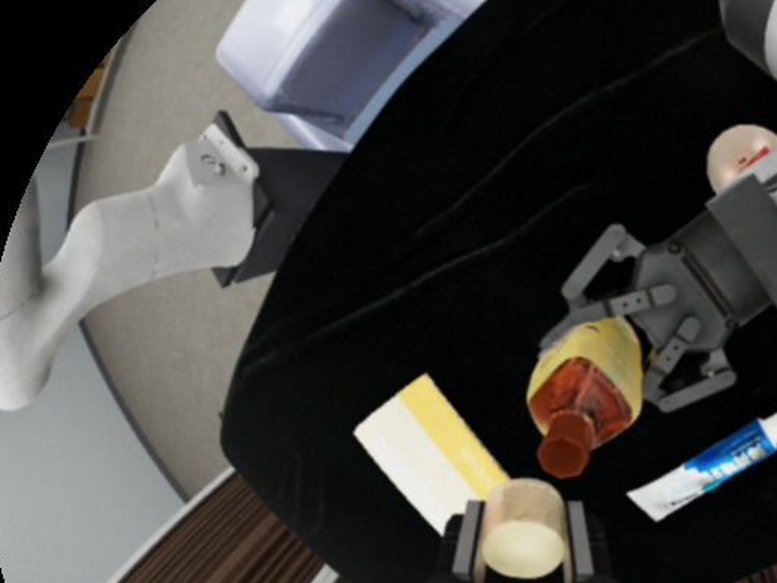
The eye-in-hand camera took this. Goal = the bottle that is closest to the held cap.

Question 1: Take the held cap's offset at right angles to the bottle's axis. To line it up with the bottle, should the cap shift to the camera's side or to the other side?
the camera's side
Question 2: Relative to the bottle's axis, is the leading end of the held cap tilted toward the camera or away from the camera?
away
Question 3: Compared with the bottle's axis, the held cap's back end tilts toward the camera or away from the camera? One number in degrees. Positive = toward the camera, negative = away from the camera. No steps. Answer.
6
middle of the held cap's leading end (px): x=524, y=507
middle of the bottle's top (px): x=561, y=457
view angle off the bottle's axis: 36°
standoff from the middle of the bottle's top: 37 mm
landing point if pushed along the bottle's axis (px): x=544, y=456
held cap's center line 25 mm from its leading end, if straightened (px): x=505, y=552
